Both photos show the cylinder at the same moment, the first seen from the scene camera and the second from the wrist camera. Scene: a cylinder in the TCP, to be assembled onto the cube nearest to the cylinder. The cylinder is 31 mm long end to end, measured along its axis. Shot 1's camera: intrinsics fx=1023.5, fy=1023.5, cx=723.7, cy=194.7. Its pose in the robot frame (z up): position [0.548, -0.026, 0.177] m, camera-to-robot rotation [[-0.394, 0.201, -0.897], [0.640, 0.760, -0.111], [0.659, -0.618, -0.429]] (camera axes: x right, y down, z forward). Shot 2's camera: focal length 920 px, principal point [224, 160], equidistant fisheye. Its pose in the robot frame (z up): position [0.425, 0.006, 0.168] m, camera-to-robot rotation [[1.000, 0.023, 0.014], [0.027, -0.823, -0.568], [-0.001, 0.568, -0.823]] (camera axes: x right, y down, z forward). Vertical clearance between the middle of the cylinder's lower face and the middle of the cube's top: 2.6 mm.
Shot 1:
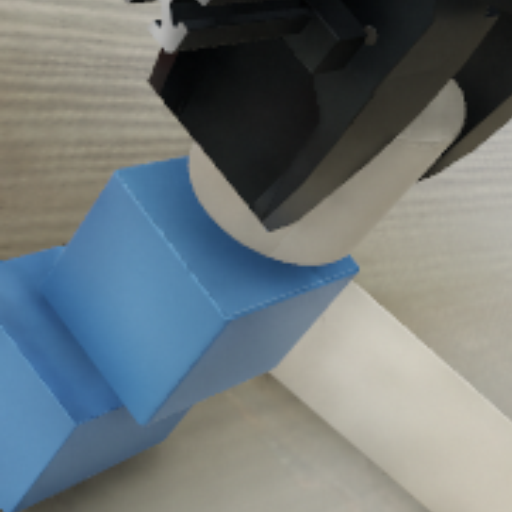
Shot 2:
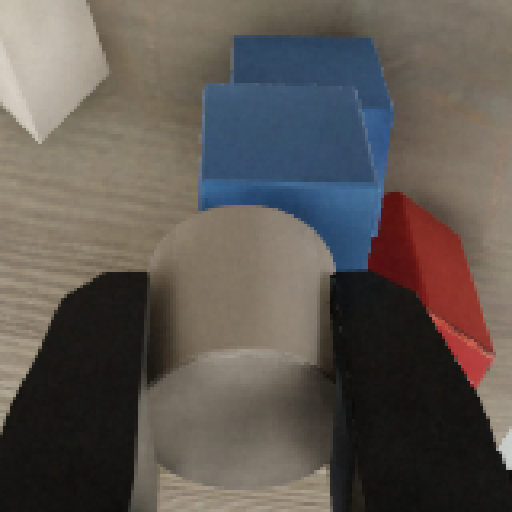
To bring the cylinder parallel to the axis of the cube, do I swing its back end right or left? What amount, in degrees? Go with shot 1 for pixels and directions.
1.2° left

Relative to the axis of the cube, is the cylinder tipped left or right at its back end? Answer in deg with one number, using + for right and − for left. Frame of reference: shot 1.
1.2

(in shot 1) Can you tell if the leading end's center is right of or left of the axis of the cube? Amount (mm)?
1.4 mm right

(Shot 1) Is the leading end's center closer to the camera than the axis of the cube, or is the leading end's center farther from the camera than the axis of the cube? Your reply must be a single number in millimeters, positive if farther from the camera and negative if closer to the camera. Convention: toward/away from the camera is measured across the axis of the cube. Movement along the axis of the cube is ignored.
6.9

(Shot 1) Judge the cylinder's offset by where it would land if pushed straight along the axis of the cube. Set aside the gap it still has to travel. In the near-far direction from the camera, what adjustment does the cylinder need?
Move it nearer the camera.
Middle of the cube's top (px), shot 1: [246, 221]
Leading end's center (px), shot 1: [280, 192]
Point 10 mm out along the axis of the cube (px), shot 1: [277, 181]
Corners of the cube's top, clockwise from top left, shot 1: [110, 167], [262, 138], [365, 269], [227, 321]
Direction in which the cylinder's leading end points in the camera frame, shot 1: [-0.68, 0.60, 0.43]
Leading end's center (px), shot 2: [241, 277]
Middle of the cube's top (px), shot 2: [284, 257]
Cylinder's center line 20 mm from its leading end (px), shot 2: [243, 370]
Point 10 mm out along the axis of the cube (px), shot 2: [287, 300]
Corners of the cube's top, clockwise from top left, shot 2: [198, 181], [382, 185], [359, 322], [196, 320]
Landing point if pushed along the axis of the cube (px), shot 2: [241, 266]
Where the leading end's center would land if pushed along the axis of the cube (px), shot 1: [272, 202]
